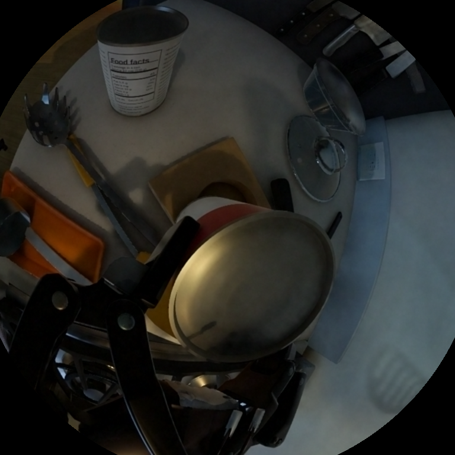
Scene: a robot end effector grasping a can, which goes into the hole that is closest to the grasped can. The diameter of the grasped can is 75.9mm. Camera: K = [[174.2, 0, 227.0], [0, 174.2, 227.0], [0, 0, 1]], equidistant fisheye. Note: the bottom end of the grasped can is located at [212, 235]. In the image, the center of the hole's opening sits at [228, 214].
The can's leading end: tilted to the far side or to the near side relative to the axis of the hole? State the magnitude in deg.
Far side, 7°
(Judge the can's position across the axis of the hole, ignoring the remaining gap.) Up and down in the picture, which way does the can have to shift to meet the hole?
Up
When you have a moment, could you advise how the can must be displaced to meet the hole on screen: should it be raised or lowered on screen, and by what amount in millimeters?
Raised, 23 mm
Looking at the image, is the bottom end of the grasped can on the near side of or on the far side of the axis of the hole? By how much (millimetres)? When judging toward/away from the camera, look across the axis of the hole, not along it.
Near side, 19 mm
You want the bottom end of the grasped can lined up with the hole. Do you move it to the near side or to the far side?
Far side
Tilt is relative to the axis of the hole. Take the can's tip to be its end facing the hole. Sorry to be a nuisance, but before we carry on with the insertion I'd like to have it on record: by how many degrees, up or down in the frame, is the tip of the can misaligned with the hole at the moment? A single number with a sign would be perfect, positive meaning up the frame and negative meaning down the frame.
+9°
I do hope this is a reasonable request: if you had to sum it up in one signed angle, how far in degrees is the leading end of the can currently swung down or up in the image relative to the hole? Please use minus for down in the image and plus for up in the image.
+9°
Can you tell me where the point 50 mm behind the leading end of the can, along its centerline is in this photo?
[226, 253]
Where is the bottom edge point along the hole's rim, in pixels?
[222, 250]
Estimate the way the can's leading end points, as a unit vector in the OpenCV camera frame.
[-0.27, -0.22, 0.94]
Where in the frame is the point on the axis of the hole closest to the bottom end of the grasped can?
[233, 214]
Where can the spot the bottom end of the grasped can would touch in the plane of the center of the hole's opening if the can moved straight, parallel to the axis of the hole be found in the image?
[208, 233]
